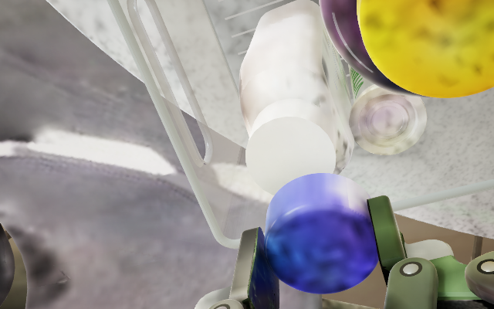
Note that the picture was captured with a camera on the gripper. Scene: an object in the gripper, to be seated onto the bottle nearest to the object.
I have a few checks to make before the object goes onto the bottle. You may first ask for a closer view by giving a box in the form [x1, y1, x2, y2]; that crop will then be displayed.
[190, 10, 450, 270]
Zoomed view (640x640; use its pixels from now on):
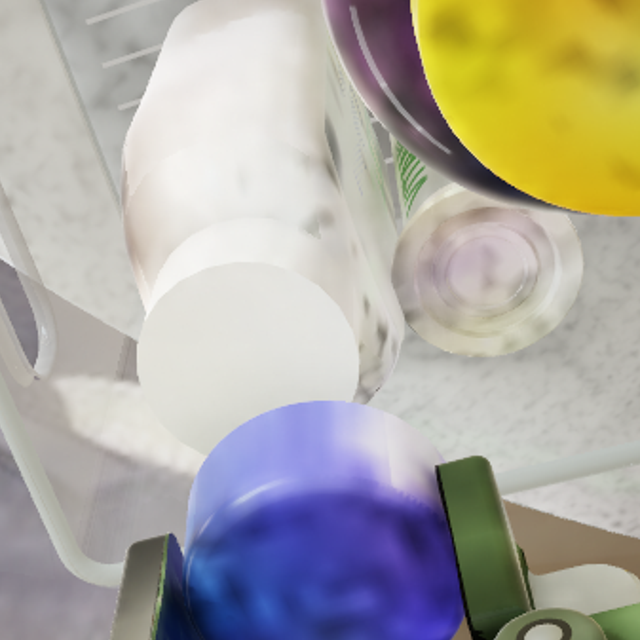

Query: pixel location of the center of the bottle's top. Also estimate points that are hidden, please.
(248, 367)

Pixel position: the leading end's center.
(322, 514)

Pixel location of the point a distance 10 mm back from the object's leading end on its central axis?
(325, 561)

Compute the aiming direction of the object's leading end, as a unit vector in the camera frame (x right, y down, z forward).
[0.06, -0.55, 0.83]

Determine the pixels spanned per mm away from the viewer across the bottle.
5.6

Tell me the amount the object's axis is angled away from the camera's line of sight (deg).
40

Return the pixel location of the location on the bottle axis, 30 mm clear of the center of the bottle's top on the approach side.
(241, 470)

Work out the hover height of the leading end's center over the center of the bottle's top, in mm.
29.4

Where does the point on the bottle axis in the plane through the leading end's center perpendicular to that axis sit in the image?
(241, 468)

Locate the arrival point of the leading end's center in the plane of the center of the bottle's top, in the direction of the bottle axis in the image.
(320, 409)

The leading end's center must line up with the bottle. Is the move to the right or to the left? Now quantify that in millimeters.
11.5 mm left

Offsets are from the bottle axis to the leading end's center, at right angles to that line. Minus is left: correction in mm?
-11.5 mm

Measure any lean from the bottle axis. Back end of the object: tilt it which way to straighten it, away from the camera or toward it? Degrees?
Toward the camera, 5°

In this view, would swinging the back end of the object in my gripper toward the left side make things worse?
No

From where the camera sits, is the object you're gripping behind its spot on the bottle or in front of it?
Behind

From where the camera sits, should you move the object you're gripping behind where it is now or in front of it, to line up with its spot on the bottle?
In front
